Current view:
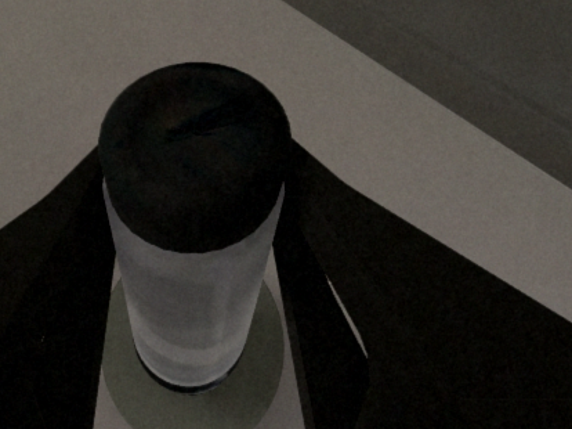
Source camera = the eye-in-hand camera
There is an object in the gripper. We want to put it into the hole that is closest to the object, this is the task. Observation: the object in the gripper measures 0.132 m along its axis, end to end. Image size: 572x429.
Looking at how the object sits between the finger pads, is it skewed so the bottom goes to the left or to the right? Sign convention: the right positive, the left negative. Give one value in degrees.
1
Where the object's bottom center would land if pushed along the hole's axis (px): x=191, y=335
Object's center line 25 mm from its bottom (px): x=187, y=306
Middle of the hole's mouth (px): x=191, y=334
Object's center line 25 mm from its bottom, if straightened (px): x=188, y=317
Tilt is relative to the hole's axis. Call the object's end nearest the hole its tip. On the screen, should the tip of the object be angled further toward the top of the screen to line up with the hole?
Yes
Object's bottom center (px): x=189, y=325
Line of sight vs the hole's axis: 5°
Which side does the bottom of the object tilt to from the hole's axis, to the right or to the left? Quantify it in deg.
Right, 1°
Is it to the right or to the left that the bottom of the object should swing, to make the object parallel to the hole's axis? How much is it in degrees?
Left, 1°
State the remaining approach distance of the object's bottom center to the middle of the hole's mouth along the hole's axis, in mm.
Can't tell exactly from nearly end-on: roughly 25 to 50 mm. A look from the side would settle it.
